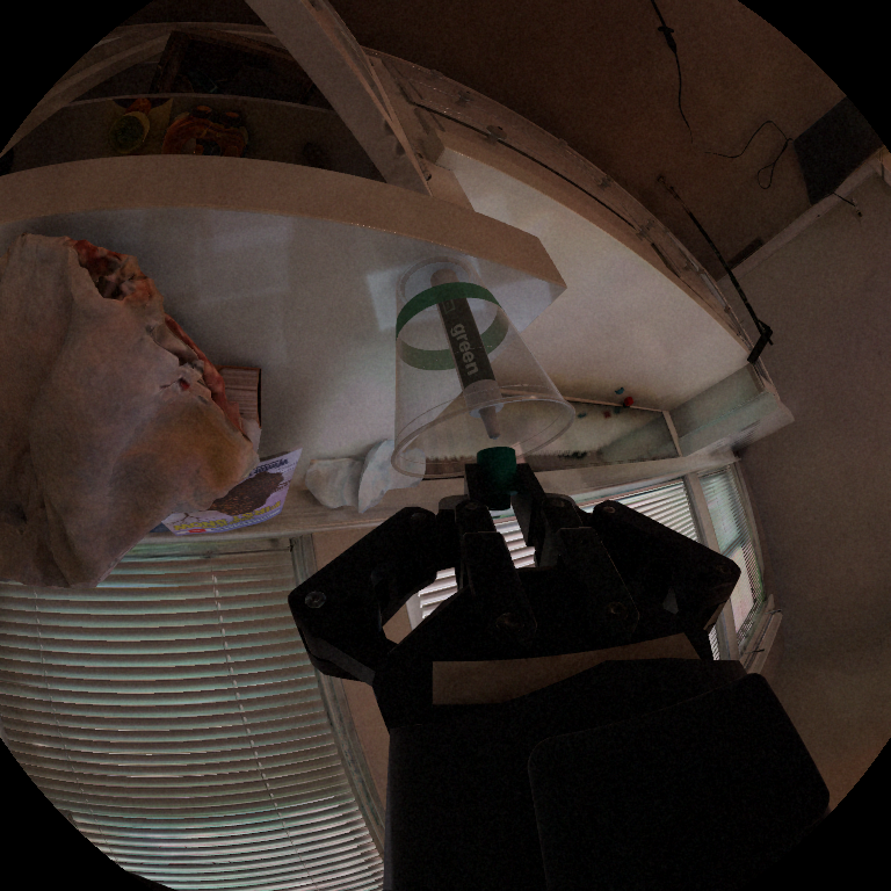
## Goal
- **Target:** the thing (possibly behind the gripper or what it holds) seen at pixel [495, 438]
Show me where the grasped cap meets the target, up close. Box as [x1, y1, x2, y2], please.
[420, 420, 540, 540]
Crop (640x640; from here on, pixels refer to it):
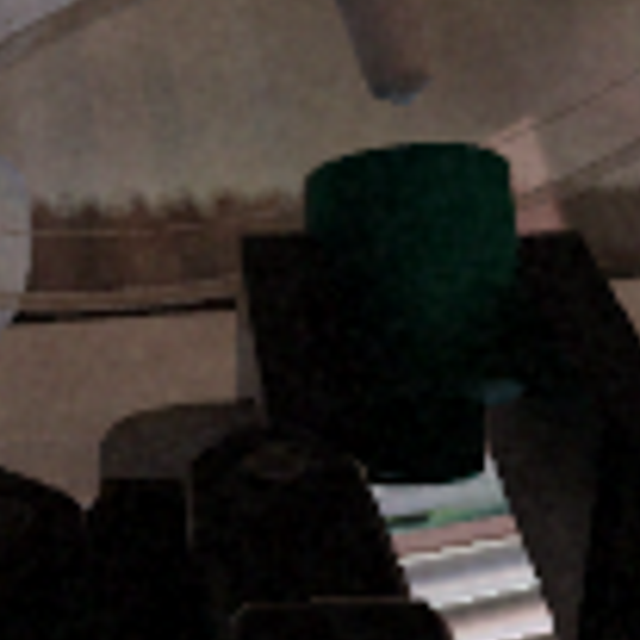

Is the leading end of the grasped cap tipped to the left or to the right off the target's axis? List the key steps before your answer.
Leading end at (405, 169)
20 mm back along its center line: (417, 395)
If it were straight, that would be at (468, 387)
The difference has a component of 50.9 px to the left
At about 11.82 px/mm, that's 50.9 / 11.82 = 4.3 mm
Its back end leans asin(4.3 / 20) = 12° that way, so its leading end points to the right
Answer: Right
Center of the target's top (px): (406, 99)
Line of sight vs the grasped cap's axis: 73°
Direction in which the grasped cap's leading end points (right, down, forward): [-0.02, -0.95, 0.31]
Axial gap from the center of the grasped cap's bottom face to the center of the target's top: 6.2 mm
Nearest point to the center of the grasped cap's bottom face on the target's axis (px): (425, 164)
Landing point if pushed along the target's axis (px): (386, 104)
